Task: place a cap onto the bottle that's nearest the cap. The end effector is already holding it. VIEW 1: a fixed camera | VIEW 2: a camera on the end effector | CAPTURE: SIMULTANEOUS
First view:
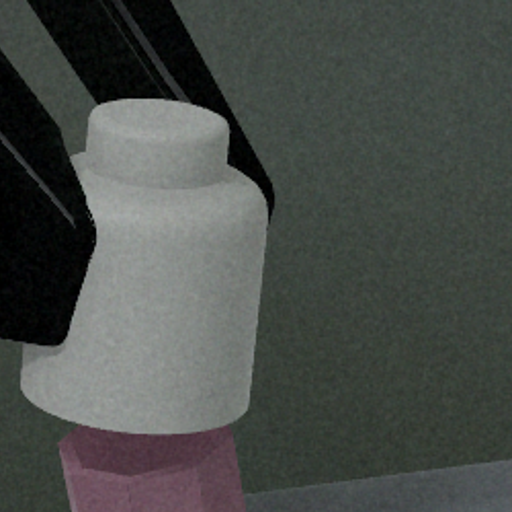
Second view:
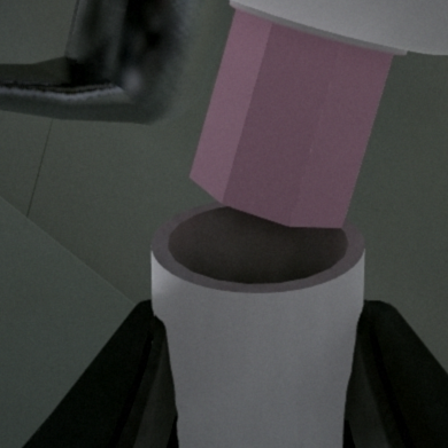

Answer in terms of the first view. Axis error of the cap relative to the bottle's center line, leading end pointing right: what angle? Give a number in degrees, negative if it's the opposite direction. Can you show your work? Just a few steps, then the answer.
Leading end at (134, 392)
20 mm back along its center line: (151, 206)
If it were straight, that would be at (102, 216)
The difference has a component of 50.8 px right
At about 9.94 px/mm, that's 50.8 / 9.94 = 5.1 mm
Its back end leans asin(5.1 / 20) = 15° that way, so its leading end points left
Answer: -15

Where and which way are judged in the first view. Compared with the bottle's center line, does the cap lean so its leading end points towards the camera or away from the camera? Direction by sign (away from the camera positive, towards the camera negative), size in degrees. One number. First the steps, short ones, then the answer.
If it were straight, the cap would be seen about 63° from end-on
It's seen about 70° from end-on
Its back end leans 70 - 63 = 7° away from the camera, so its leading end points towards the camera
Answer: -7

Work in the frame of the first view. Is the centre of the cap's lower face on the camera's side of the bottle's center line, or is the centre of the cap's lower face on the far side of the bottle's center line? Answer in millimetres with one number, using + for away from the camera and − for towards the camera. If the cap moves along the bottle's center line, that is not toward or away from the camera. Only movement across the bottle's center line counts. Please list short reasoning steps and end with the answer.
The first view: leading end at (134, 392), bottle at (144, 437)
The second view: leading end at (258, 239), bottle at (270, 194)
Let g be the gap along the axis, d the offset away from the first view's camera, and s the offset to the right in the first view
s ≈ -0.1 mm
In the first view it looks 4.7 mm out along the axis: 0.89 g + 0.46 d = 4.7
In the second view it looks 0.0 mm across the axis (right is positive): 0.72 d + 0.7 s = 0.0
Solving: g = 5.2 mm, d = 0.1 mm
Answer: 0.1

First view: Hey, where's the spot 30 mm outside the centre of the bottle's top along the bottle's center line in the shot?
(95, 173)

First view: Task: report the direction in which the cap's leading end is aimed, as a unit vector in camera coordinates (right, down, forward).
[-0.09, 0.94, 0.34]

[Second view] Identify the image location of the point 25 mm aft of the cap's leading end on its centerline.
(257, 440)

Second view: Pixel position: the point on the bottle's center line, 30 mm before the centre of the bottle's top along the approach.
(200, 443)

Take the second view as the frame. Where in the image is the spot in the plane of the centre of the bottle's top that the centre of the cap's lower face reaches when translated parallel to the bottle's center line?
(270, 195)

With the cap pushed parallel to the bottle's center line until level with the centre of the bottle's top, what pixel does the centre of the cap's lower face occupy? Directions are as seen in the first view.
(143, 437)

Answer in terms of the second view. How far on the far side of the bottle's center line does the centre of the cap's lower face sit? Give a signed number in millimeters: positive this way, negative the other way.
-0.2

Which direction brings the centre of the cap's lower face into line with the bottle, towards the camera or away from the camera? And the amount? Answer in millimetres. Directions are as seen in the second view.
Away, 0.2 mm
